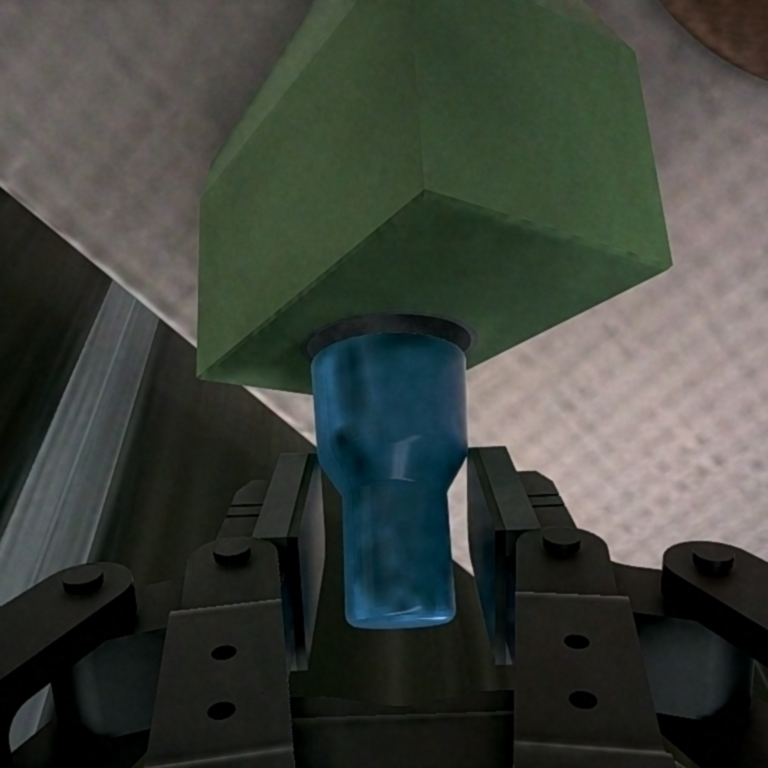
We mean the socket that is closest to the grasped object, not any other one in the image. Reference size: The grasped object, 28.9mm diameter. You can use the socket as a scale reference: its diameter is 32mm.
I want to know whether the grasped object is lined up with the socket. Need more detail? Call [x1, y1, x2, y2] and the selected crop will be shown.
[160, 200, 620, 660]
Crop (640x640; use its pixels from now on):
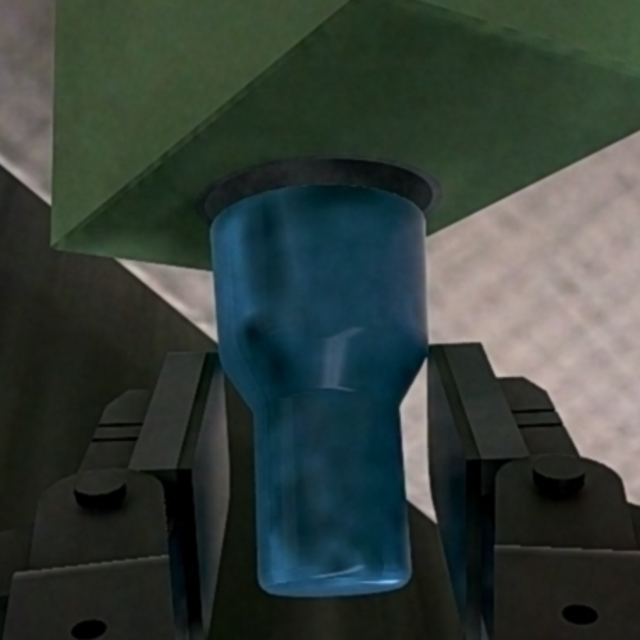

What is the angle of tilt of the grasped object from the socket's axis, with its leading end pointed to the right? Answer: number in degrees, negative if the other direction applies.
0

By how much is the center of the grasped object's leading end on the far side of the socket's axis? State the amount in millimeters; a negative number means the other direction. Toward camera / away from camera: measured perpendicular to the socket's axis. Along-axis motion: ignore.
-6

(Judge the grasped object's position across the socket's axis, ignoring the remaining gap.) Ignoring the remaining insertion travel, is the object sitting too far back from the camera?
No.

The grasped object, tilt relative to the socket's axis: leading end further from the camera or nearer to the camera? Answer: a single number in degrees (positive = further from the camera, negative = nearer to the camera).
2

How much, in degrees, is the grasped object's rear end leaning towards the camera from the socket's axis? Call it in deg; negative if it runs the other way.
2

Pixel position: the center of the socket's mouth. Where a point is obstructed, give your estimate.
[318, 204]

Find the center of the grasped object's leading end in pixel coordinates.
[317, 227]

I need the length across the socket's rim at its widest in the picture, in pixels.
228

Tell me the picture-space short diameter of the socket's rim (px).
82

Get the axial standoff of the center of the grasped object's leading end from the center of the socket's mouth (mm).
6

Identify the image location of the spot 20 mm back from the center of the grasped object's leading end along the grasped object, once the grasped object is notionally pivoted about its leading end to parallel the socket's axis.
[326, 372]

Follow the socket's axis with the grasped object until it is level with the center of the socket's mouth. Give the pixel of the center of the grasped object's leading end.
[315, 189]
